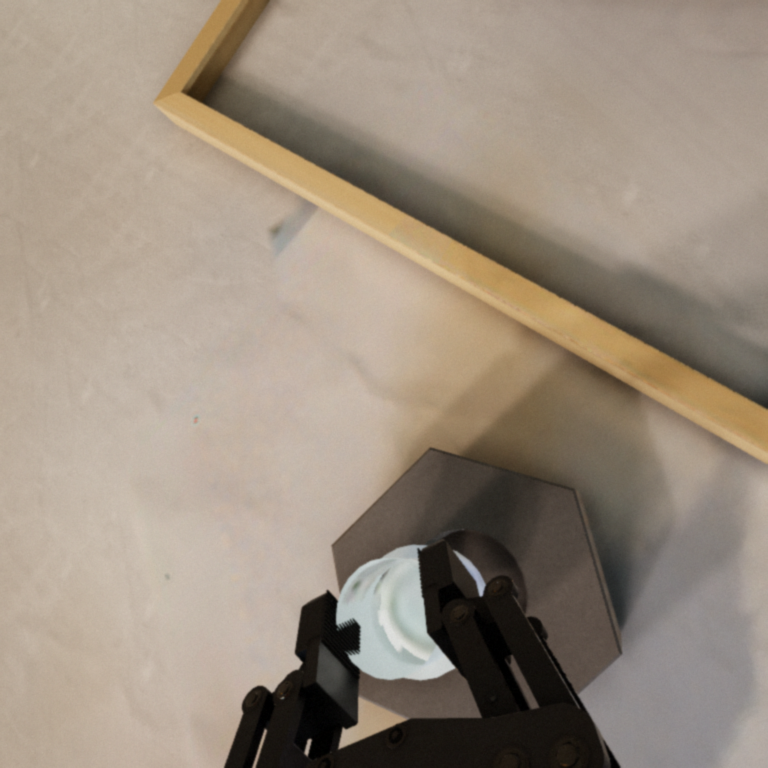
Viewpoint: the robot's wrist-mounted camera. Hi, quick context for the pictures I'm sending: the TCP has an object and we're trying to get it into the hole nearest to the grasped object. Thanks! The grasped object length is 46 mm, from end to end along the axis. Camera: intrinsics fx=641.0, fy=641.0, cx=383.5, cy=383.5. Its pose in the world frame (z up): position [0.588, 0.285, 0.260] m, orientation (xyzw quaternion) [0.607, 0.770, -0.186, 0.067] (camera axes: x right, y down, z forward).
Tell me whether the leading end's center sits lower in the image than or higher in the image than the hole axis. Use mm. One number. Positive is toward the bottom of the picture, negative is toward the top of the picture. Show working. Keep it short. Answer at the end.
Leading end at [435, 606], hole at [463, 595]
Gap along the axis ≈ 8.2 mm
Pushed straight in, it lands at [441, 603]
Its miss has a component of 9.2 px toward the bottom of the picture
Scale that way ≈ 3.13 px/mm
Offset = 9.2 / 3.13 = 2.9 mm
So: 2.9
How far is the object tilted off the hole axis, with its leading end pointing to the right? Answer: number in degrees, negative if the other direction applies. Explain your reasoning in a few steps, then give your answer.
Leading end at [435, 606]
30 mm back along its center line: [405, 614]
If it were straight, that would be at [408, 618]
The difference has a component of 2.4 px to the left
At about 3.39 px/mm, that's 2.4 / 3.39 = 0.7 mm
Its rear end leans asin(0.7 / 30) = 1° that way, so its leading end points to the right
So: 1
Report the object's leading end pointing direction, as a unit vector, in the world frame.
[0.02, 0.03, -1.00]
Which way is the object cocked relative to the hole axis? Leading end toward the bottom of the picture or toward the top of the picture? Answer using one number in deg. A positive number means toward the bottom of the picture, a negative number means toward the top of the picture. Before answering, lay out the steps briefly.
Leading end at [435, 606]
30 mm back along its center line: [405, 614]
If it were straight, that would be at [408, 618]
The difference has a component of 3.5 px toward the top of the picture
At about 3.73 px/mm, that's 3.5 / 3.73 = 0.9 mm
Its rear end leans asin(0.9 / 30) = 2° that way, so its leading end points toward the bottom of the picture
So: 2
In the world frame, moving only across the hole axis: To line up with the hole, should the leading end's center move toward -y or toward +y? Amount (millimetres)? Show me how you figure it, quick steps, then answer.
Move to the right ≈ 7.6 mm, along [-0.27, 0.96, 0.00]
Move toward the bottom of the picture ≈ -2.9 mm, along [0.96, 0.27, 0.00]
y: 7.6 × 0.96 + -2.9 × 0.27 = 6.5 mm
So: +y, 6.5 mm
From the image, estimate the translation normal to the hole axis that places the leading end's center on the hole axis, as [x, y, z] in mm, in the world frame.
[-4.9, 6.5, 0.0]
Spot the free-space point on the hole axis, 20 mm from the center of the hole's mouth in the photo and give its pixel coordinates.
[449, 601]
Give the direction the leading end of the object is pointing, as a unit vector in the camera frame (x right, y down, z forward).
[0.35, 0.23, 0.91]
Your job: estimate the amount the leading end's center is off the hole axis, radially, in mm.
8.1 mm
